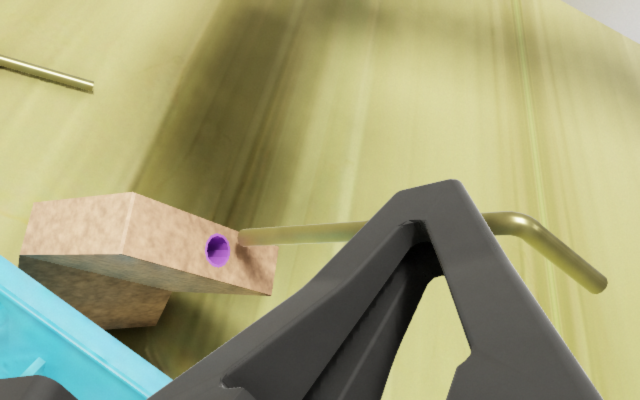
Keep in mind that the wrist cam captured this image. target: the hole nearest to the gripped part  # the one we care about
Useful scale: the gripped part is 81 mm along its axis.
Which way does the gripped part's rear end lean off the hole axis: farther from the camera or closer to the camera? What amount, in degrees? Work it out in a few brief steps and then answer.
Leading end at [243, 237]
50 mm back along its center line: [419, 228]
If it were straight, that would be at [419, 232]
The difference has a component of 0.2 px closer to the camera
At about 2.25 px/mm, that's 0.2 / 2.25 = 0.1 mm
Its rear end leans asin(0.1 / 50) = 0° that way
Final answer: 0°
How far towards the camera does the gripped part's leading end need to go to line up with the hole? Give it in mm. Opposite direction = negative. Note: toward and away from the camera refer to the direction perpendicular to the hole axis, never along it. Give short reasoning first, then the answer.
Leading end at [243, 237], hole at [217, 250]
Gap along the axis ≈ 3.6 mm
Pushed straight in, it lands at [233, 238]
Its miss has a component of 15.5 px farther from the camera
Scale that way ≈ 2.83 px/mm
Offset = 15.5 / 2.83 = 5.5 mm
Final answer: +5.5
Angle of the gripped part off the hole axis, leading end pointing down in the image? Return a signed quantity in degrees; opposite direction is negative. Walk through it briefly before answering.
Leading end at [243, 237]
50 mm back along its center line: [419, 228]
If it were straight, that would be at [419, 232]
The difference has a component of 3.8 px up in the image
At about 4.85 px/mm, that's 3.8 / 4.85 = 0.8 mm
Its rear end leans asin(0.8 / 50) = 1° that way, so its leading end points down in the image
Final answer: +1
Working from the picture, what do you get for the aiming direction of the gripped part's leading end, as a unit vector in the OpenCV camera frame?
[-0.80, 0.07, 0.59]
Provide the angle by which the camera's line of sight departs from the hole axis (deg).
44°
